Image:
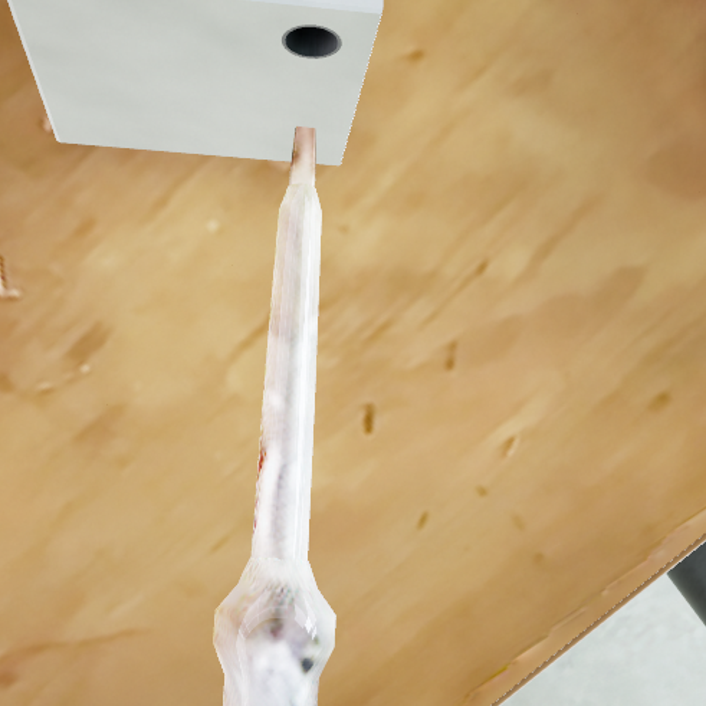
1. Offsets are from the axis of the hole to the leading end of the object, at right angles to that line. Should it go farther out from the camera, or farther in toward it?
Farther in toward the camera, 6 mm.
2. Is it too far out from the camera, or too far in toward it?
Too far out from the camera, 6 mm.
